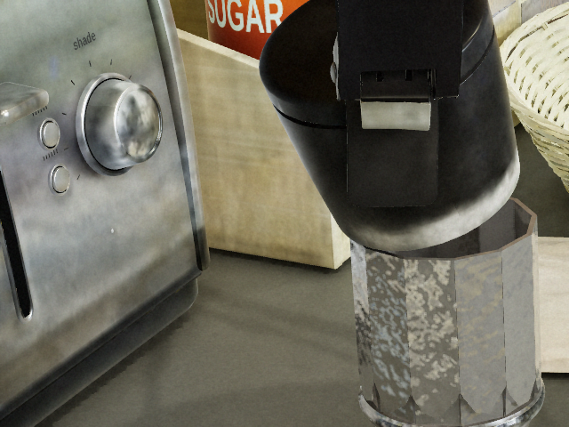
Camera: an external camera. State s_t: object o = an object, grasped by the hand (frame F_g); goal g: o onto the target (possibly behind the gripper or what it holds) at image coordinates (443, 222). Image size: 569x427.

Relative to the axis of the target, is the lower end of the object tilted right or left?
Right
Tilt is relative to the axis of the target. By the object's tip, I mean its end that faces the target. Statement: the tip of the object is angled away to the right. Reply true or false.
true
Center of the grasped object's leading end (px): [427, 191]
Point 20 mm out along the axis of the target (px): [440, 151]
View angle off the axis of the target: 67°
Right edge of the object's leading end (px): [521, 167]
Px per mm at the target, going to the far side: 1.5
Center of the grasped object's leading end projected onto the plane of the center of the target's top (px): [429, 223]
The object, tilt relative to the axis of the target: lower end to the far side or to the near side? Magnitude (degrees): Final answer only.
13° to the far side
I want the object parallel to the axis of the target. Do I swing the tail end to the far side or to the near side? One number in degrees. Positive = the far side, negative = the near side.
13
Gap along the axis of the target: 9 mm
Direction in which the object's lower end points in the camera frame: [0.32, 0.78, 0.55]
